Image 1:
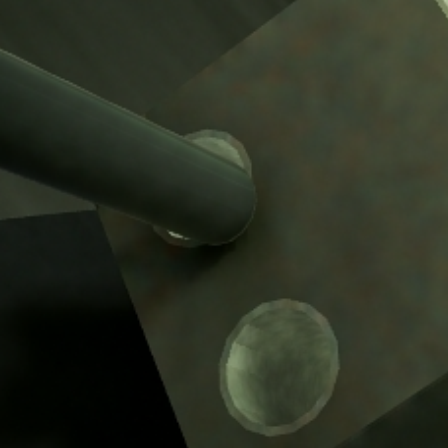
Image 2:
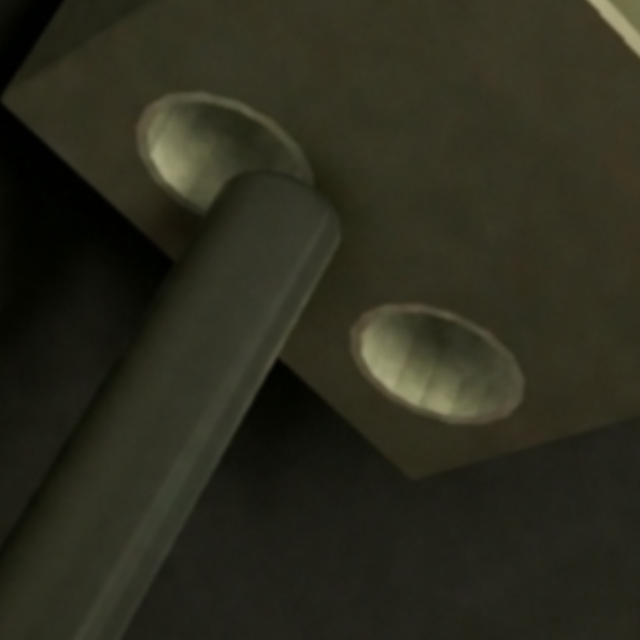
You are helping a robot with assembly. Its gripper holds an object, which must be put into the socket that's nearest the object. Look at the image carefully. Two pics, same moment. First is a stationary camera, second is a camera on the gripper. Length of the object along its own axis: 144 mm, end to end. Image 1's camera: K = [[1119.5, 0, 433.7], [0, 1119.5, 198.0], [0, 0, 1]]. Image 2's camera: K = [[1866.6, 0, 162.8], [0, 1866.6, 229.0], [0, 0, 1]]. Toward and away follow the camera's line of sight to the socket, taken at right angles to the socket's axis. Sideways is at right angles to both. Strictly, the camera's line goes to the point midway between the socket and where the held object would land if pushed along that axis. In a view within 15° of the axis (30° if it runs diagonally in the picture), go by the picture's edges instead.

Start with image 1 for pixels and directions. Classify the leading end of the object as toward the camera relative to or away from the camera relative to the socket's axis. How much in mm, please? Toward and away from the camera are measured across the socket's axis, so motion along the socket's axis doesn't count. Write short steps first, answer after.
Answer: Image 1: leading end at (228, 206), socket at (198, 187)
Image 2: leading end at (289, 202), socket at (224, 163)
Let g be the gap along the axis, d the offset away from image 1's camera, and s the offset downward in image 1
s ≈ 0.2 mm
In image 1 it looks -4.5 mm out along the axis: 0.65 g + 0.76 d = -4.5
In image 2 it looks 6.5 mm across the axis (right is positive): -1.0 d + 0.09 s = 6.5
Solving: g = 0.7 mm, d = -6.5 mm
=> Toward, 6.5 mm
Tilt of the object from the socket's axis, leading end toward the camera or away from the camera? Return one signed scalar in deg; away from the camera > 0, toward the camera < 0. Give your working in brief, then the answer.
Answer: Leading end at (228, 206)
30 mm back along its center line: (50, 130)
If it were straight, that would be at (71, 116)
The difference has a component of 11.5 px away from the camera
At about 6.74 px/mm, that's 11.5 / 6.74 = 1.7 mm
Its rear end leans asin(1.7 / 30) = 3° that way, so its leading end points toward the camera
=> -3
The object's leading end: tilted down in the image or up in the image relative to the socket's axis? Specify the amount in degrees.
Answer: Up, 5°
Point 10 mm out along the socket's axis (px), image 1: (151, 160)
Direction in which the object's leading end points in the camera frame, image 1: [0.47, 0.27, 0.84]
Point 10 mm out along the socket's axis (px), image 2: (181, 245)
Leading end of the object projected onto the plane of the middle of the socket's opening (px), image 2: (292, 196)
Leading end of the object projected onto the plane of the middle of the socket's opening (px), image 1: (231, 208)
